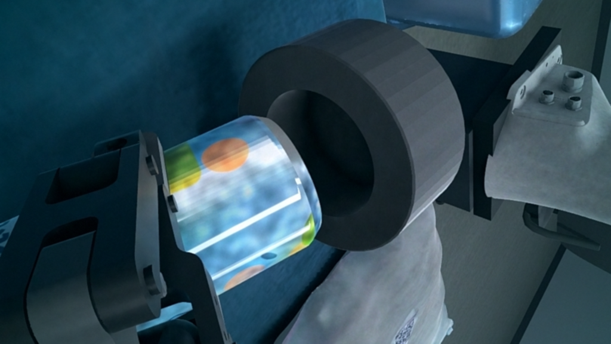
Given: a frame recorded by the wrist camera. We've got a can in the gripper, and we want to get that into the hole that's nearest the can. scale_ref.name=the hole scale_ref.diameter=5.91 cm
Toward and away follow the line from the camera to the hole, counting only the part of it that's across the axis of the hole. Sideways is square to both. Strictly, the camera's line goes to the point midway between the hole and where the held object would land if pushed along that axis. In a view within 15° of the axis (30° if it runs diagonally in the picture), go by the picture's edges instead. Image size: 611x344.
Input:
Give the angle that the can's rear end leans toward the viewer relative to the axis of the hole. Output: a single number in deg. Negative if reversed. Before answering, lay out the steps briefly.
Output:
If it were straight, the can would be seen about 52° from end-on
It's seen about 74° from end-on
Its rear end leans 74 - 52 = 22° away from the viewer, so its leading end points toward the viewer
So: -22
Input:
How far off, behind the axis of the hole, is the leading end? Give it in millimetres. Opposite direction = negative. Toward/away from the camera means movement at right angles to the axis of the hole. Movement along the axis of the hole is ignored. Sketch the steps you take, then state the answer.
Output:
Leading end at [289, 174], hole at [315, 156]
Gap along the axis ≈ 23.5 mm
Pushed straight in, it lands at [326, 149]
Its miss has a component of 12.7 px toward the viewer
Scale that way ≈ 1.6 px/mm
Offset = 12.7 / 1.6 = 7.9 mm
So: -7.9
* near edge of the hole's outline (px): [358, 127]
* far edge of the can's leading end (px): [277, 185]
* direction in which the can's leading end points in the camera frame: [0.85, -0.43, 0.30]
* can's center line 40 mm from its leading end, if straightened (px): [210, 226]
